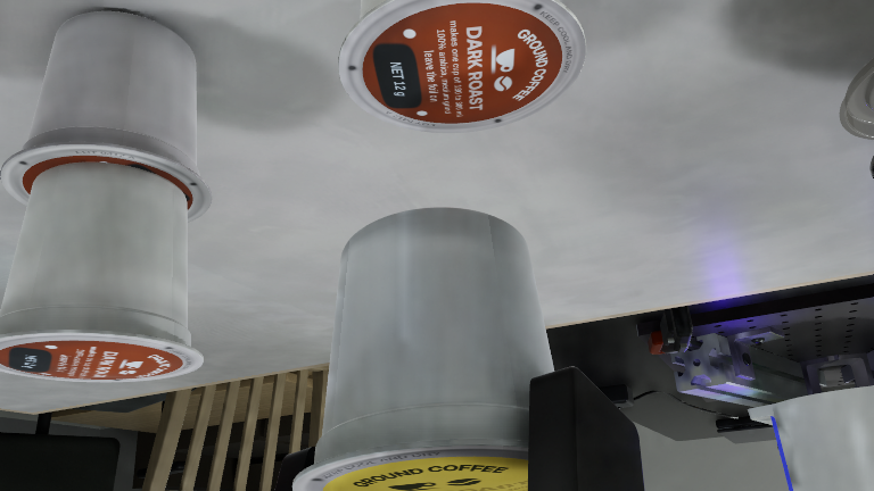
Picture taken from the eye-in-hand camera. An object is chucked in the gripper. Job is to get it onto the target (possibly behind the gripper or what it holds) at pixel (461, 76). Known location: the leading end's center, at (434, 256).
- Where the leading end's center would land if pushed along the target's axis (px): (425, 104)
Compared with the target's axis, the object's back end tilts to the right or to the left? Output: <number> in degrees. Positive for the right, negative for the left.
0
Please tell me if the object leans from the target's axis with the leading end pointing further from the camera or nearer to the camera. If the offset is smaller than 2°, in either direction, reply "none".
Further
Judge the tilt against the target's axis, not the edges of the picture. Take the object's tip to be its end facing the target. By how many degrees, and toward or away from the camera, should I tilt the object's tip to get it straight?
9 degrees, toward the camera.
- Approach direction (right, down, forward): [-0.06, -0.93, 0.37]
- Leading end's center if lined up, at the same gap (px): (475, 236)
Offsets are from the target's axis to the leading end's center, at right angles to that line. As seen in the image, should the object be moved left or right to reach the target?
Right
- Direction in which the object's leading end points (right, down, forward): [-0.05, -0.86, 0.52]
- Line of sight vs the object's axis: 60°
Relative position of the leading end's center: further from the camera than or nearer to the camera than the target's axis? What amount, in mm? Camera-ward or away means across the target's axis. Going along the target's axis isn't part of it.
Further, 9.2 mm
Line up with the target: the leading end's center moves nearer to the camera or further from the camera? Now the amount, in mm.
Nearer, 9.2 mm
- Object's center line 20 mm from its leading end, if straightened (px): (441, 355)
